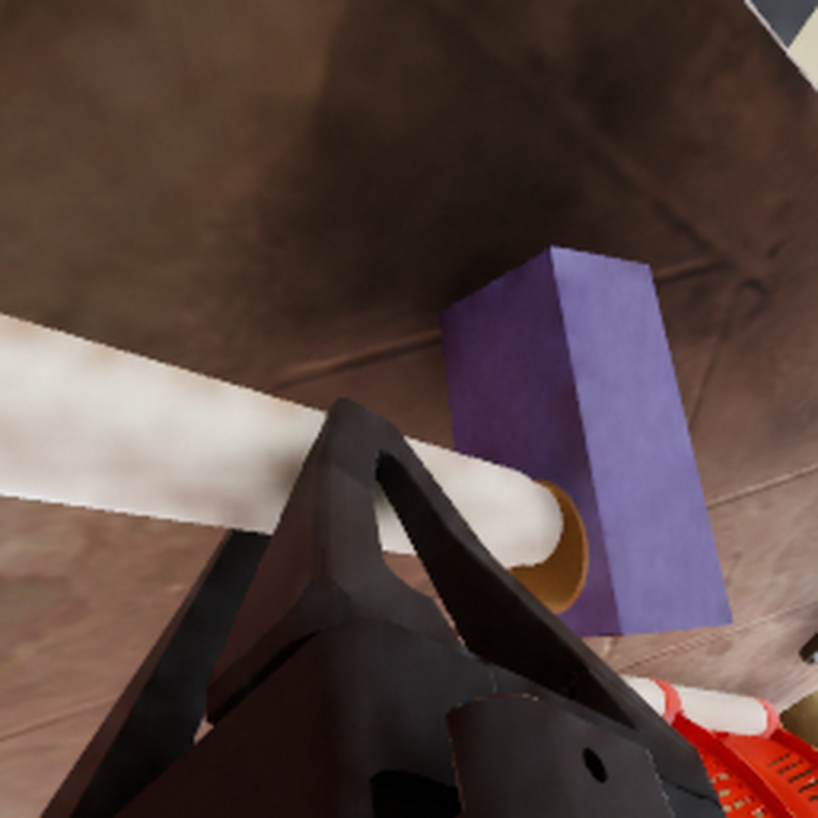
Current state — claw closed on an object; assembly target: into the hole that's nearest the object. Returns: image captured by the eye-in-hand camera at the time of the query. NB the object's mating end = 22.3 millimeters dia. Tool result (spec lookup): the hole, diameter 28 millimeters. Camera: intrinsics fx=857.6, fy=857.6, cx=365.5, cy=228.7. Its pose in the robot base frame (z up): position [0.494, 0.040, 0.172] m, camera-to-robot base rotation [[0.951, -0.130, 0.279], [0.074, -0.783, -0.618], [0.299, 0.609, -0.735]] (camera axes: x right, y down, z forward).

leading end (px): x=530, y=523
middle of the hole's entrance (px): x=542, y=545
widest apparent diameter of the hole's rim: 123 px
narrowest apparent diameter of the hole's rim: 77 px
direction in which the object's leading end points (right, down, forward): [0.69, 0.35, 0.64]
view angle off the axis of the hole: 48.9°
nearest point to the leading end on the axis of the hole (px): x=529, y=545
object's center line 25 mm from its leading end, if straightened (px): x=445, y=524

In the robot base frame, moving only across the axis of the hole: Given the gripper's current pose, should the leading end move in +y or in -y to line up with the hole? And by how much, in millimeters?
3 mm -y

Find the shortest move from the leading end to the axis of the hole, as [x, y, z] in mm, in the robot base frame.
[-1.3, -3.4, 3.7]

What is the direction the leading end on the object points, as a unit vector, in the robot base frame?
[0.79, -0.62, -0.05]

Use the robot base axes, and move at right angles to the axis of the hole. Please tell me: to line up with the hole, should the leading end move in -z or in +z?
+z

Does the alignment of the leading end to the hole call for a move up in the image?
no

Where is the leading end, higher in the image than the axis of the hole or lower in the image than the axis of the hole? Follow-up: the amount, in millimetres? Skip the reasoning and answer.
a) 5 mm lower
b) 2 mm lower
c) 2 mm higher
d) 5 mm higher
d

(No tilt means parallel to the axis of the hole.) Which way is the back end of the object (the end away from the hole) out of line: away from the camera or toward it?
Toward it
